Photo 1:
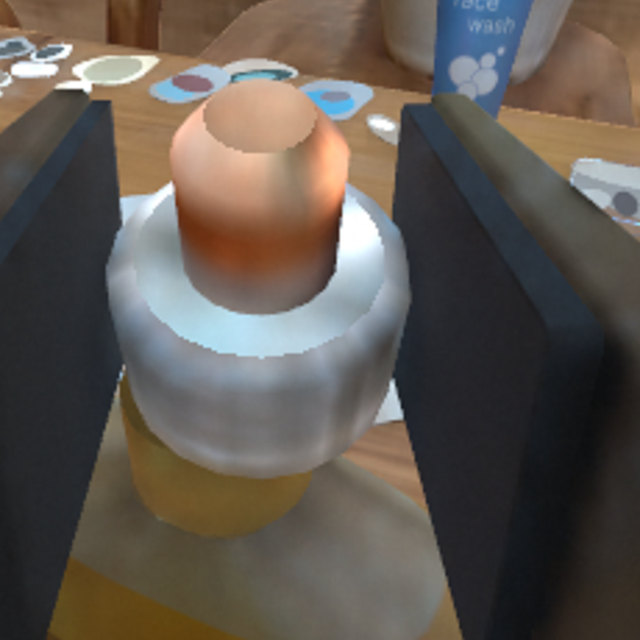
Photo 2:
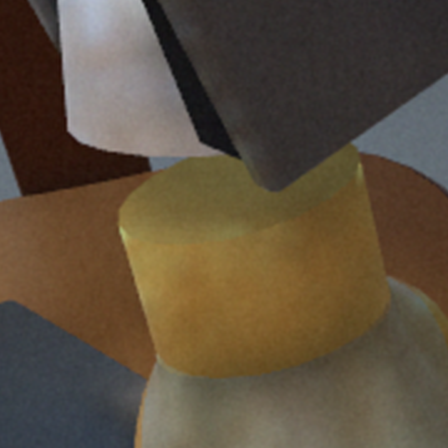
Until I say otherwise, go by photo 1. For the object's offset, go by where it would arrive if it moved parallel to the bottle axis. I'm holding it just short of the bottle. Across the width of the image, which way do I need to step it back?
To the left.
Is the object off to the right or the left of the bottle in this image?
The right
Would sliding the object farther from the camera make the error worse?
No
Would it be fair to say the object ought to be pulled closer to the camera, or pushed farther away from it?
pushed
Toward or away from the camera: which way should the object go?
Away from the camera
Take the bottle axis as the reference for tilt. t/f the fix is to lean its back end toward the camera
false
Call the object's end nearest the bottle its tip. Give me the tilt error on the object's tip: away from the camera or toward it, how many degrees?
Away from the camera, 13°
